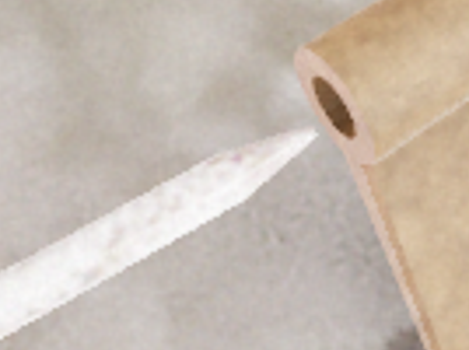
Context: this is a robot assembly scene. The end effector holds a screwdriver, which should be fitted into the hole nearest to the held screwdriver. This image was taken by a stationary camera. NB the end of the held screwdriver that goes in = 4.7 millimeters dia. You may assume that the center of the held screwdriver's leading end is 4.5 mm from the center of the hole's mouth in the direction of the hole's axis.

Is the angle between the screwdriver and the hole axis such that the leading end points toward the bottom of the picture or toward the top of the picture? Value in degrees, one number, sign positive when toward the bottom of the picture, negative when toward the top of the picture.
3.9
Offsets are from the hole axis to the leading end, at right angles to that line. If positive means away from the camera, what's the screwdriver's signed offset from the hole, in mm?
-5.2 mm
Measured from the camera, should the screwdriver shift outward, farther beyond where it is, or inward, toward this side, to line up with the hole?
Outward
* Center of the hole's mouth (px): (333, 107)
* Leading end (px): (313, 131)
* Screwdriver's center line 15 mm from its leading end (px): (168, 211)
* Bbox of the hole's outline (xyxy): [312, 75, 356, 138]
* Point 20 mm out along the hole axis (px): (155, 221)
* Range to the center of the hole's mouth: 14.5 cm
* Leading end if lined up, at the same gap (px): (296, 131)
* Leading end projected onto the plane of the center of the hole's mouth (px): (352, 106)
